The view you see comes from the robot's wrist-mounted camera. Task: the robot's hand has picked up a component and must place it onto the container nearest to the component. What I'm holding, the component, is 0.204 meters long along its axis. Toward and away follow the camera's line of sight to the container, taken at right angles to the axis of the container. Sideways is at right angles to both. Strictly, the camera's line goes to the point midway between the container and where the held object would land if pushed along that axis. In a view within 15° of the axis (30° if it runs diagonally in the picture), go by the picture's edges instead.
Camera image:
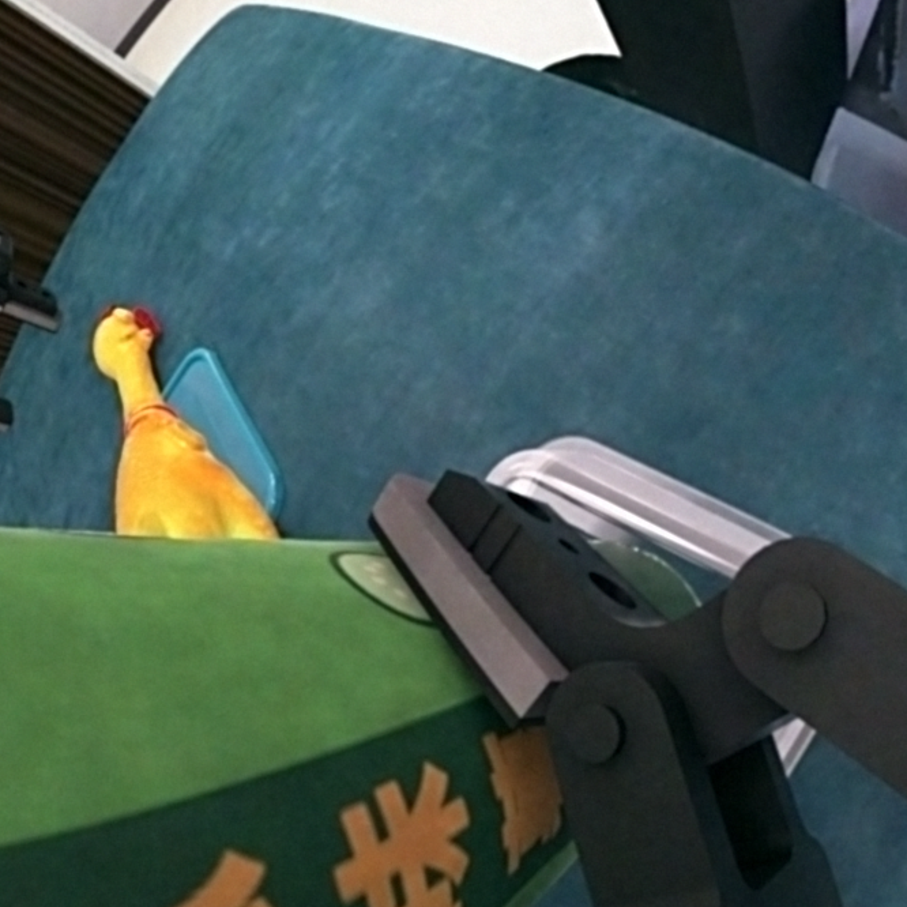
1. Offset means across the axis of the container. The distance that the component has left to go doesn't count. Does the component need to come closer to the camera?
No.
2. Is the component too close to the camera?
Yes.
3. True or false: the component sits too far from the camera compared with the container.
False
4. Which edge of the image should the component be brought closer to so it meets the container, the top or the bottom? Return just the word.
top
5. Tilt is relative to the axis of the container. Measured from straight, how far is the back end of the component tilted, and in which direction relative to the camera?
4°, away from the camera
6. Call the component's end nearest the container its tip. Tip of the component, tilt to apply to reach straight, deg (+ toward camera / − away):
-4°
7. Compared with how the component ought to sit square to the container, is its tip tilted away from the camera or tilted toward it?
Toward it
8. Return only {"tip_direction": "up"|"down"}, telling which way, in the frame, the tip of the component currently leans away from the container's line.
{"tip_direction": "up"}
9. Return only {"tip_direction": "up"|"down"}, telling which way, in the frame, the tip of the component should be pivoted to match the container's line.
{"tip_direction": "down"}
